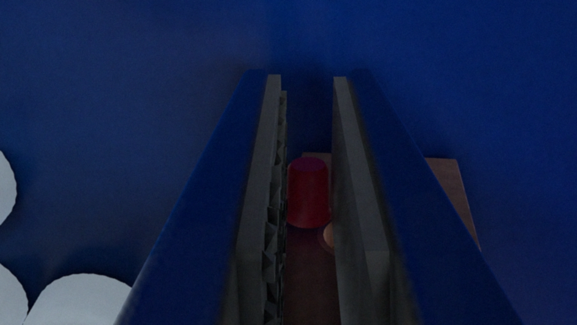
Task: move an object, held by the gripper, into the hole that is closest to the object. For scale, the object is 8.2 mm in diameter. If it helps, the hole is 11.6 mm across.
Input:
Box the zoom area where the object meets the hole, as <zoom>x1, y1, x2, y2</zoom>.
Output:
<zoom>180, 45, 460, 325</zoom>
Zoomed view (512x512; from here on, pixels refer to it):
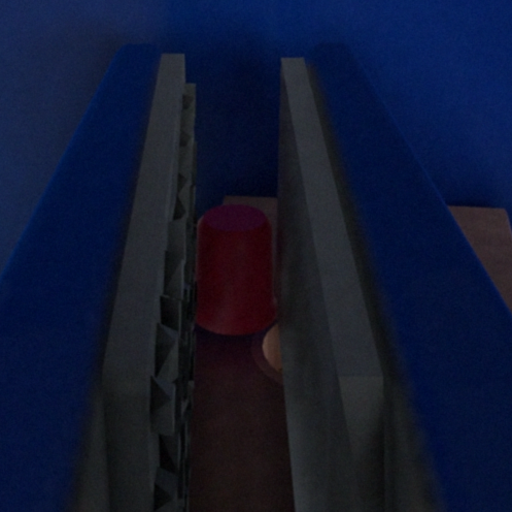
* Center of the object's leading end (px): (234, 312)
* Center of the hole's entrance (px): (322, 347)
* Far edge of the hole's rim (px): (321, 312)
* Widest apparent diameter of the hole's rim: 120 px
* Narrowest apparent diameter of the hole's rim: 72 px
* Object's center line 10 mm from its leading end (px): (234, 217)
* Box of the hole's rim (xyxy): [263, 312, 382, 385]
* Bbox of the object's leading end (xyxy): [191, 290, 277, 335]
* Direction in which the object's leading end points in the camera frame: [0.01, 0.90, 0.43]
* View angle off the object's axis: 59 deg
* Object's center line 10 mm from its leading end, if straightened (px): (233, 221)
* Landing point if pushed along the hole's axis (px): (234, 348)
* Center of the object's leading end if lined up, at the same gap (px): (324, 311)

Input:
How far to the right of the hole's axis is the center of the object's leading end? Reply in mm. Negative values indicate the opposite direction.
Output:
-8.6

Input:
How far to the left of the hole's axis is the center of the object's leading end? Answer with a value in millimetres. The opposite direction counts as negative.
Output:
8.6

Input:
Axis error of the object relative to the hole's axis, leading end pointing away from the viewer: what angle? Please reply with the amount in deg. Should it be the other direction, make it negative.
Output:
-4
